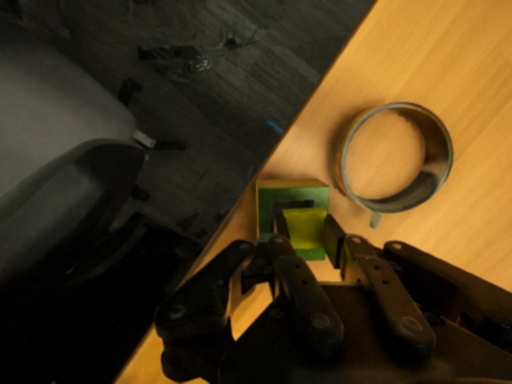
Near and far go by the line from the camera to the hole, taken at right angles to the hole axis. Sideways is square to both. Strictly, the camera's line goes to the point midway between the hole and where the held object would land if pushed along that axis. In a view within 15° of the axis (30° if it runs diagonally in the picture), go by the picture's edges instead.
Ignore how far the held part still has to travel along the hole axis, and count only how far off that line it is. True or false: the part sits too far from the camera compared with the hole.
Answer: True
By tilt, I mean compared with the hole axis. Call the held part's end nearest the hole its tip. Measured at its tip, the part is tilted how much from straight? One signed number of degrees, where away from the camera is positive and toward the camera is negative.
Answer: +5°
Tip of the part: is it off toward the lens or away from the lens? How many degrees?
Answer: Away from the lens, 5°
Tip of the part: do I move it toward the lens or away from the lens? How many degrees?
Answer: Toward the lens, 5°
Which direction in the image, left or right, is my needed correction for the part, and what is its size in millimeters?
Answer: Left, 3.6 mm
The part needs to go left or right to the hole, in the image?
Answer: Left
